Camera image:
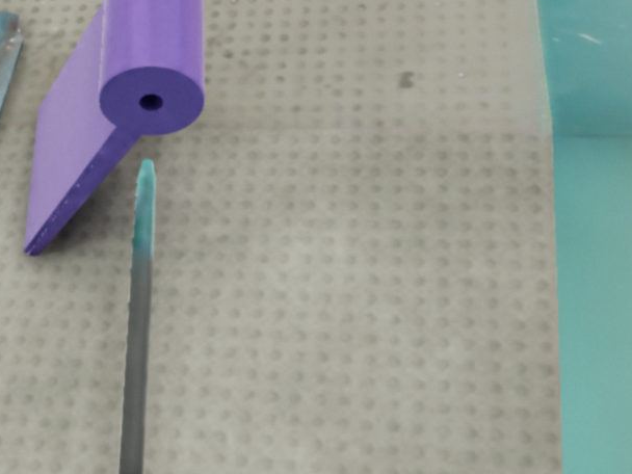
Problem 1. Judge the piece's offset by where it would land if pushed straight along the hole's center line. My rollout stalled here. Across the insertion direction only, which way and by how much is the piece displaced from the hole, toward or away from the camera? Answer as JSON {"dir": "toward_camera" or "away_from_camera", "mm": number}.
{"dir": "away_from_camera", "mm": 4.8}
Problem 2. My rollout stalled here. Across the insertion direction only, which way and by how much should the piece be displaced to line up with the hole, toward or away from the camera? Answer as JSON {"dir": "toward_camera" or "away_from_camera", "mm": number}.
{"dir": "toward_camera", "mm": 4.8}
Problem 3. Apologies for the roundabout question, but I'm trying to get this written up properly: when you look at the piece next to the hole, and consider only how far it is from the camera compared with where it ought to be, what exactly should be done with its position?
Move it closer to the camera
